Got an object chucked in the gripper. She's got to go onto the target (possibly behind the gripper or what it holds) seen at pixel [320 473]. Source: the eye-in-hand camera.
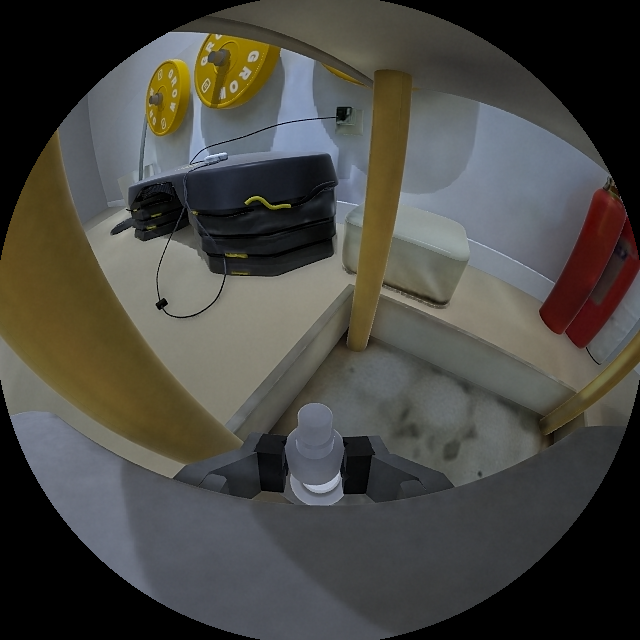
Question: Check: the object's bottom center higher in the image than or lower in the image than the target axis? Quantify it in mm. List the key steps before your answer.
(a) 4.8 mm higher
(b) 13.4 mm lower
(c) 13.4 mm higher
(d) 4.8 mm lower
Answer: Bottom at (314, 462), target at (320, 473)
Gap along the axis ≈ 3.8 mm
Pushed straight on, it lands at (314, 463)
Its miss has a component of 10.5 px toward the top of the picture
Scale that way ≈ 2.19 px/mm
Offset = 10.5 / 2.19 = 4.8 mm
=> a
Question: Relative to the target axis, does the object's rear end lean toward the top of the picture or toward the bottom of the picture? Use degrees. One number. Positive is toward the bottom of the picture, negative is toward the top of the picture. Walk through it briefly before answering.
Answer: Bottom at (314, 462)
30 mm back along its center line: (315, 421)
If it were straight, that would be at (313, 449)
The difference has a component of 29.5 px toward the top of the picture
At about 3.08 px/mm, that's 29.5 / 3.08 = 9.6 mm
Its rear end leans asin(9.6 / 30) = 19° that way, so its bottom points toward the bottom of the picture
=> -19
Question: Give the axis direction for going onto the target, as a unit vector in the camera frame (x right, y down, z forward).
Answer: [-0.01, 0.69, 0.72]
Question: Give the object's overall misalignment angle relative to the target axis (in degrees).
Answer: 19°
